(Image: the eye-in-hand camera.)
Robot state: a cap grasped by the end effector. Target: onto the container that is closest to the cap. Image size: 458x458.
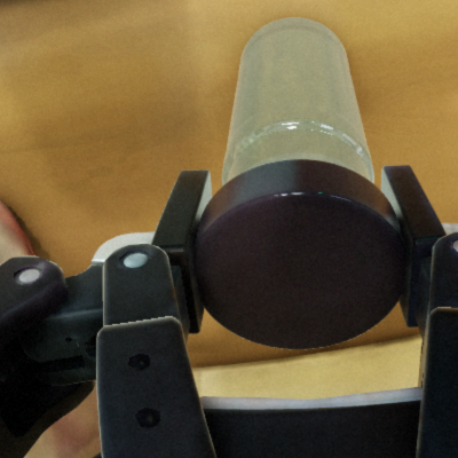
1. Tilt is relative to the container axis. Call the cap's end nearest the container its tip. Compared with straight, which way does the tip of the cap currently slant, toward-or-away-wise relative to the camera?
Away from the camera
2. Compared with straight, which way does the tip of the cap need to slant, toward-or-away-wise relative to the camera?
Toward the camera
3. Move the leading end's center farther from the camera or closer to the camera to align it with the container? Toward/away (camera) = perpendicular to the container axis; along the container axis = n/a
Farther
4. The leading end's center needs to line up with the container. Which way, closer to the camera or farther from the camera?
Farther
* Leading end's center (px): x=298, y=245
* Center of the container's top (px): x=299, y=214
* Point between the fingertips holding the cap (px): x=297, y=201
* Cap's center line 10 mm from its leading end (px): x=300, y=276
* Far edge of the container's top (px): x=301, y=265
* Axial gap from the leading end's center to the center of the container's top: 19.2 mm
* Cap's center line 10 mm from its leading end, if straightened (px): x=300, y=279
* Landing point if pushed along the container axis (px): x=296, y=189
